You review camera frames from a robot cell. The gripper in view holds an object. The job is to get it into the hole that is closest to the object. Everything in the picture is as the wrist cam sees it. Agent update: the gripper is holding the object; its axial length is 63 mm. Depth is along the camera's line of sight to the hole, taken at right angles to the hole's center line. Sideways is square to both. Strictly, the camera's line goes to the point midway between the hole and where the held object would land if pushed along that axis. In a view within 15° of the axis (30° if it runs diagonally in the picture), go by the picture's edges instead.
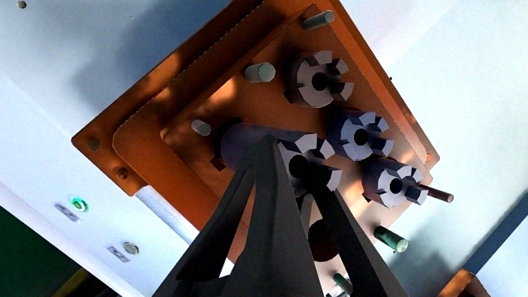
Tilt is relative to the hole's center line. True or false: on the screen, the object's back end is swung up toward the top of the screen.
True
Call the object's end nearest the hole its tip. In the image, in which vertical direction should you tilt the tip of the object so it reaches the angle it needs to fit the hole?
Up
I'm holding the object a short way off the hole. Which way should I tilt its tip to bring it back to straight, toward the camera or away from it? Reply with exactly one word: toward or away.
away
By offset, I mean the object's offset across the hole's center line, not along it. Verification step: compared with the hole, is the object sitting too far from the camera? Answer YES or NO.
YES
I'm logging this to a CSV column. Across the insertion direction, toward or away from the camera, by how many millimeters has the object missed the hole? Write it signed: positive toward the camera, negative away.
-2.5
